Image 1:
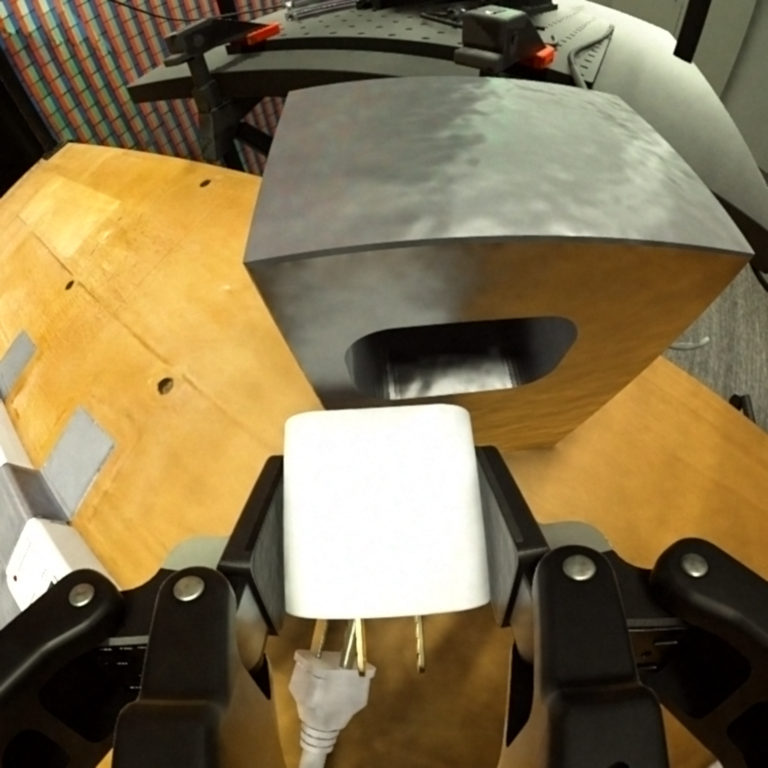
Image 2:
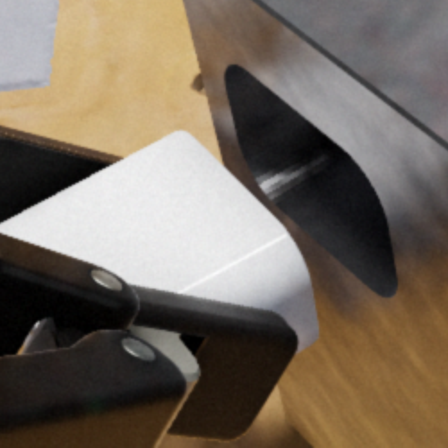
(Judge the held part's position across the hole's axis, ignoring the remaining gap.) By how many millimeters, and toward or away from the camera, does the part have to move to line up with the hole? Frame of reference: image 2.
28.6 mm toward the camera.

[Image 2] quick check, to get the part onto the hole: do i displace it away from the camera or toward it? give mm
toward the camera, 28.6 mm

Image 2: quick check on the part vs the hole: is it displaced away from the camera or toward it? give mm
away from the camera, 28.6 mm

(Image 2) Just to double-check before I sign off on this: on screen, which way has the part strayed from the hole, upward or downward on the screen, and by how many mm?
Downward, 2.5 mm

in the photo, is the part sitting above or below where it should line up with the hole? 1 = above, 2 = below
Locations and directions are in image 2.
2

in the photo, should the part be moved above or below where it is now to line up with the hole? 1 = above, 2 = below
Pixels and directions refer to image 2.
1
